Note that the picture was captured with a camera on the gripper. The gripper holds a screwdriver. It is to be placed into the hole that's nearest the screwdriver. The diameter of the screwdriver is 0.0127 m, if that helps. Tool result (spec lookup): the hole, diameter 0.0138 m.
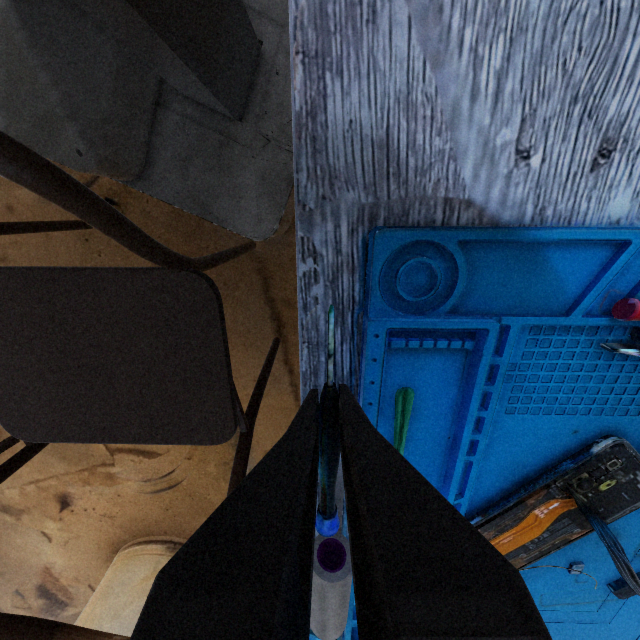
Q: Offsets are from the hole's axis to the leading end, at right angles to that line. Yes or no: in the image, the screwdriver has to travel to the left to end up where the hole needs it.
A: No
